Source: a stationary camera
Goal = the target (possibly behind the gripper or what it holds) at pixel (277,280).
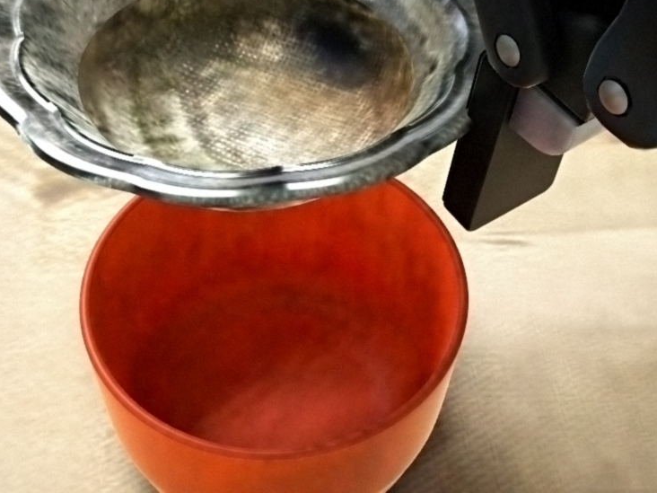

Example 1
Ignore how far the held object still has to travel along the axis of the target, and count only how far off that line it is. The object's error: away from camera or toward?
Away from the camera.
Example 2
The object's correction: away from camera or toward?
Toward the camera.
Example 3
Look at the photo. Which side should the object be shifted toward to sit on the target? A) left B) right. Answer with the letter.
B
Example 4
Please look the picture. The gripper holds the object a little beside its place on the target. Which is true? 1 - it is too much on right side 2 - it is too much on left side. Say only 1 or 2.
2
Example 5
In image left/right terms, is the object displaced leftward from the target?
Yes
